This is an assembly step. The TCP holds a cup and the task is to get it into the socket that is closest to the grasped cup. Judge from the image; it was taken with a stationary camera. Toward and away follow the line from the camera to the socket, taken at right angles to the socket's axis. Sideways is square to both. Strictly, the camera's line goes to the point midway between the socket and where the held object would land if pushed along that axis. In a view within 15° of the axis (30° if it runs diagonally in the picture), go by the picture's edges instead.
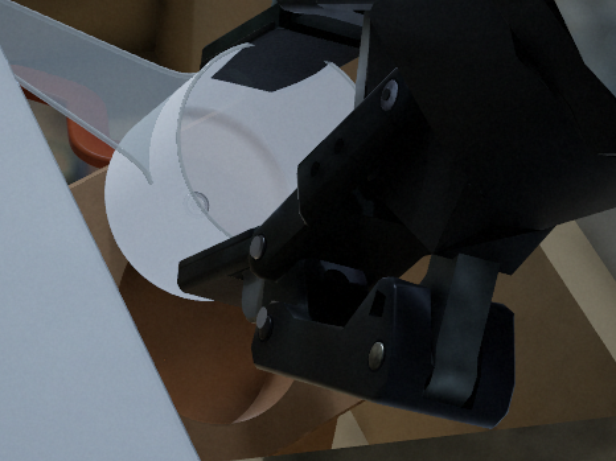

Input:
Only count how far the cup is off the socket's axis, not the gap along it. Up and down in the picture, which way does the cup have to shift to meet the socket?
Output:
Down
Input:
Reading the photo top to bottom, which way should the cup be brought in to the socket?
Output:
Toward the bottom
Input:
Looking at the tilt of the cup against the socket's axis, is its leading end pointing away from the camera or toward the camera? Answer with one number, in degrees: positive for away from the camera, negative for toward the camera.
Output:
3.4
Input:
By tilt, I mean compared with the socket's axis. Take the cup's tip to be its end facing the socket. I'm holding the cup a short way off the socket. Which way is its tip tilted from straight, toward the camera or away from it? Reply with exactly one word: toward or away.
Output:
away
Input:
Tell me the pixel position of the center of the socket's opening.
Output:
x=213, y=319
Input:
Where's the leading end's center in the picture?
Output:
x=195, y=205
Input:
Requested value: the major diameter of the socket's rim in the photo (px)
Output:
212 px
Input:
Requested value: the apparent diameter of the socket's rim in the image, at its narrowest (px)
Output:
184 px
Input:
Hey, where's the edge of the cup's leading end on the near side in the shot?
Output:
x=113, y=243
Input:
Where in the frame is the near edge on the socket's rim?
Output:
x=128, y=360
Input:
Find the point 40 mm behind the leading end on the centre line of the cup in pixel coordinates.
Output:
x=265, y=159
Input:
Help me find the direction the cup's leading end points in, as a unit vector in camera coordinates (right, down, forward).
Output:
[-0.40, 0.21, 0.89]
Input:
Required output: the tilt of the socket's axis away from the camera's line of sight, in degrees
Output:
29.0 deg
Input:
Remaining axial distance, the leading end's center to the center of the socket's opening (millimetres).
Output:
3.9 mm
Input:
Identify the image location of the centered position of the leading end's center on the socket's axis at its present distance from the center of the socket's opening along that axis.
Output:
x=220, y=316
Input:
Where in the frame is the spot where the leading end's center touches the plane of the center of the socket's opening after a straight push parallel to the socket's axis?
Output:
x=187, y=209
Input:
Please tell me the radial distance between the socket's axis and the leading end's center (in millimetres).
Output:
25.4 mm
